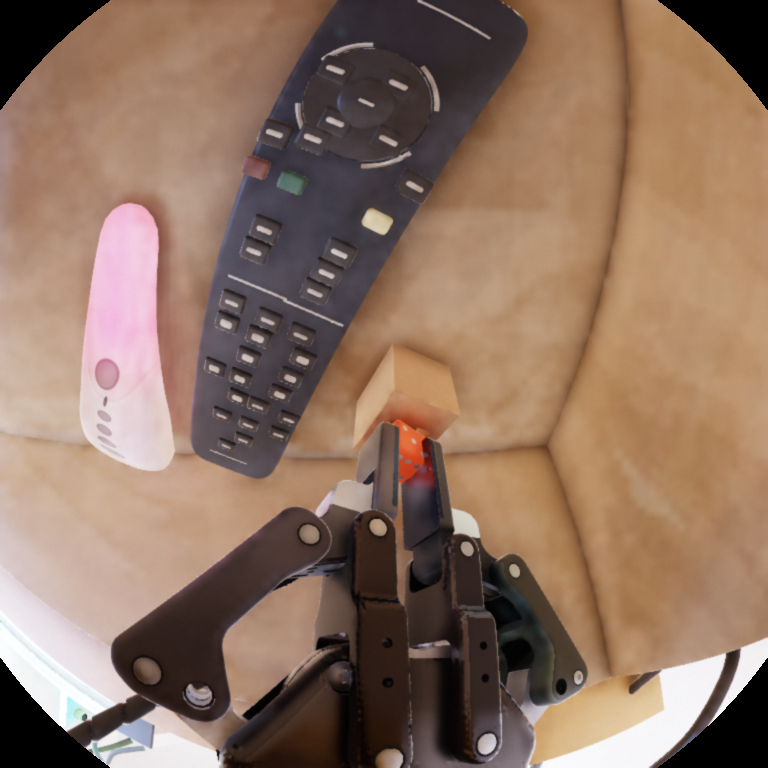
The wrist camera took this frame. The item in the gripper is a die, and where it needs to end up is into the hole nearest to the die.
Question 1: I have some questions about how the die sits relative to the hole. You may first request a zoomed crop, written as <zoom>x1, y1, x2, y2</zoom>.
<zoom>340, 380, 460, 500</zoom>
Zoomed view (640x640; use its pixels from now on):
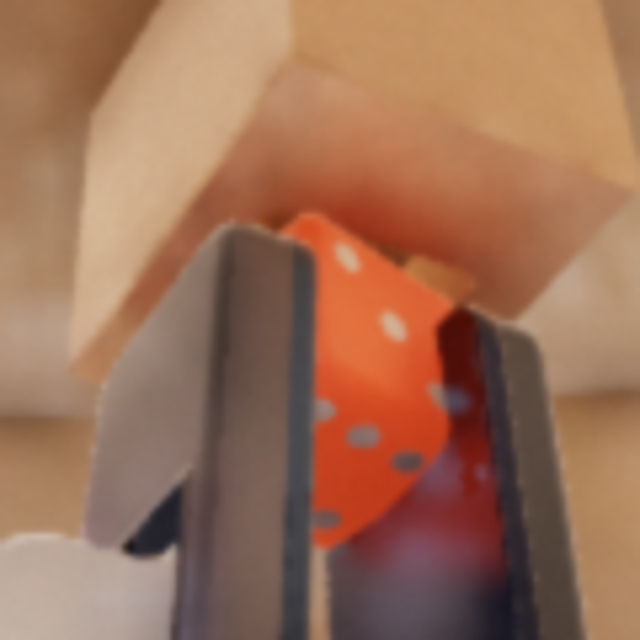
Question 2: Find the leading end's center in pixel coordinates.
x=315, y=308
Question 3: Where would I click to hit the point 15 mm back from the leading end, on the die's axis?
x=321, y=463
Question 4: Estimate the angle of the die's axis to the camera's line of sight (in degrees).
45°
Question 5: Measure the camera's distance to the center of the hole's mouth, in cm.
13.1 cm
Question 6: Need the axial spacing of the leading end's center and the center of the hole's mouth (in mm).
1.2 mm
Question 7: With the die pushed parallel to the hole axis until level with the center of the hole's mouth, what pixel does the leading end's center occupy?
x=314, y=296
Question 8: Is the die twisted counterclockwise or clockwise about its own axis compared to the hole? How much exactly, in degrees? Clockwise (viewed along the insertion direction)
clockwise, 14°
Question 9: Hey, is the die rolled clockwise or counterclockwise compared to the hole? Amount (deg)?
clockwise, 14°
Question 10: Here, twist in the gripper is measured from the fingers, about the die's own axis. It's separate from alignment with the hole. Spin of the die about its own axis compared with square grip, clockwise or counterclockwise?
clockwise
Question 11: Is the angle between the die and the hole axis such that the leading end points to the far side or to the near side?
far side
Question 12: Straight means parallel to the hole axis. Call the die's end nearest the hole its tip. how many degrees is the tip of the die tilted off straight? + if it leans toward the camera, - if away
-5°
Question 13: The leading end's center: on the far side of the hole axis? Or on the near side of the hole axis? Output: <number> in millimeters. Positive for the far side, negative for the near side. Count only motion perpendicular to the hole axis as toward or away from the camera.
-2.0
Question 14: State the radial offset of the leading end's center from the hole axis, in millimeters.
2.0 mm
